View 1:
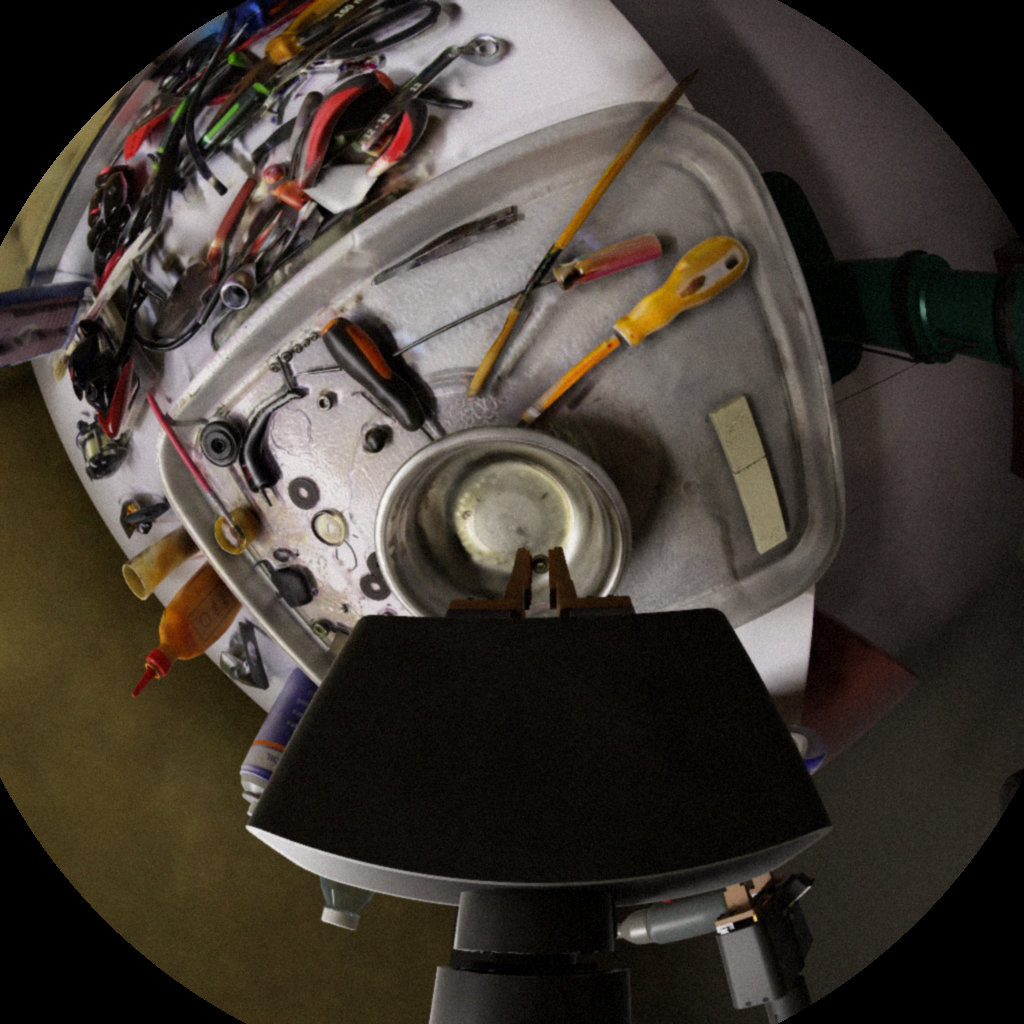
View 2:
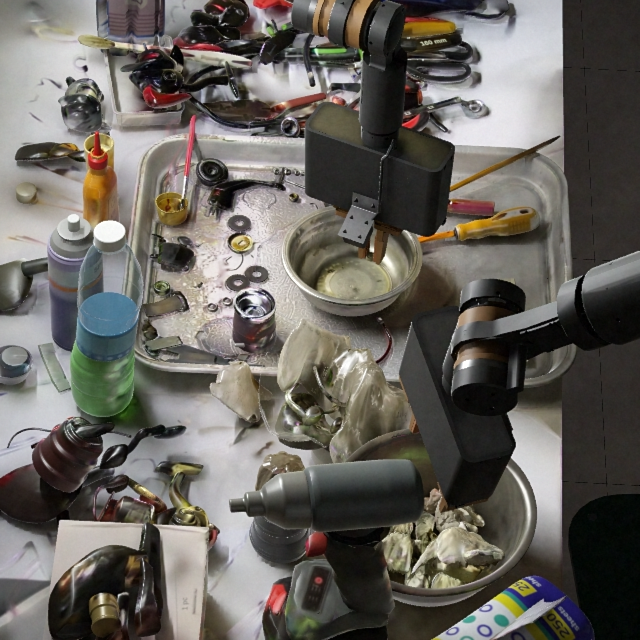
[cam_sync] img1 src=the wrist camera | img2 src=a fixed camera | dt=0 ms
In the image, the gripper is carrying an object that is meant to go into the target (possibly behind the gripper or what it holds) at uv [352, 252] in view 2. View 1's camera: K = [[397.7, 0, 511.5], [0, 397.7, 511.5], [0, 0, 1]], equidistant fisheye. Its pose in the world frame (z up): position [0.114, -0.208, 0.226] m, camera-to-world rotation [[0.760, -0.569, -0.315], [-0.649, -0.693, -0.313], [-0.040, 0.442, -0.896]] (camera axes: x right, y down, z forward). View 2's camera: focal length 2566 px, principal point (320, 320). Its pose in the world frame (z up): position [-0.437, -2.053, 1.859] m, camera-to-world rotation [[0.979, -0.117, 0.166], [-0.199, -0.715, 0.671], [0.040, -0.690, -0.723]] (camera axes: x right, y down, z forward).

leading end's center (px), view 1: (540, 562)
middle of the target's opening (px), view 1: (500, 558)
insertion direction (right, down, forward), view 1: [0.04, -0.44, 0.90]
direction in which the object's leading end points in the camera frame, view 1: [0.06, -0.42, 0.90]
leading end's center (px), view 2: (370, 258)
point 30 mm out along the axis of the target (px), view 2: (353, 231)
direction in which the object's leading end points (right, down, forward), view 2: [-0.04, 0.71, 0.70]
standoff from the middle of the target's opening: 3.0 mm
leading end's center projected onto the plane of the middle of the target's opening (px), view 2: (370, 260)
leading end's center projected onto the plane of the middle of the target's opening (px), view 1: (540, 559)
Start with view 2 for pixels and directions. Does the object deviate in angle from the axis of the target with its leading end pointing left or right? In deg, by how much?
0°
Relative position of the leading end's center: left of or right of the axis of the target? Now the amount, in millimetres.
right, 19.2 mm
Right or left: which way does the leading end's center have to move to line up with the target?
left
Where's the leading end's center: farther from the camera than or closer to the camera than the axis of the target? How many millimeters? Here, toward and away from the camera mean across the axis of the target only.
closer, 8.7 mm
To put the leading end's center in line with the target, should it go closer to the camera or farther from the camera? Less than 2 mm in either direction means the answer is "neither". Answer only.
farther
